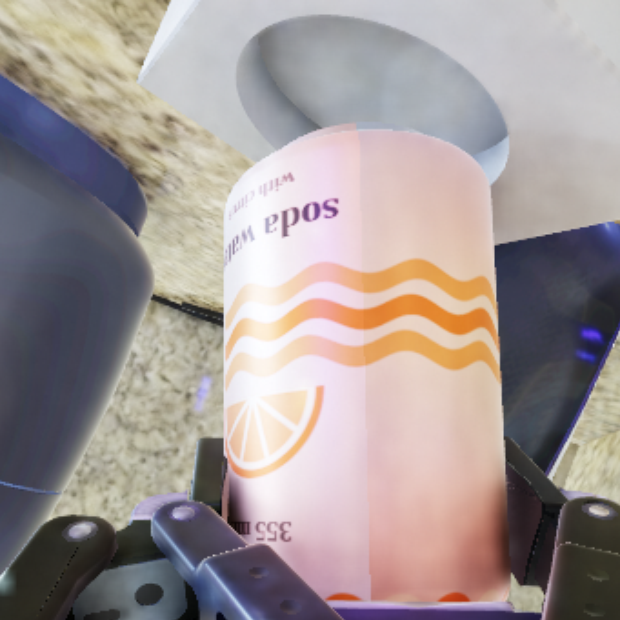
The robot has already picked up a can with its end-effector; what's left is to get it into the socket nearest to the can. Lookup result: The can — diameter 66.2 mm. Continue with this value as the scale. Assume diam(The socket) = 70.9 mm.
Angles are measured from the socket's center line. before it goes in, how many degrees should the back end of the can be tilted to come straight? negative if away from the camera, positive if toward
-4°
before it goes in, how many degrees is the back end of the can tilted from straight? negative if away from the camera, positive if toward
+4°
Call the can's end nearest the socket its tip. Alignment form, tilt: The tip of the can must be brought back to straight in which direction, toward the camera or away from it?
The tip must be brought back 4° toward the camera.
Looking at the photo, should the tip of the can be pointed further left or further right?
It should be pointed further right.
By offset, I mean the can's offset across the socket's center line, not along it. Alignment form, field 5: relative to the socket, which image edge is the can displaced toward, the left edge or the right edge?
Right edge
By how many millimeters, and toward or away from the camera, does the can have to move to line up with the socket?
5.0 mm toward the camera.
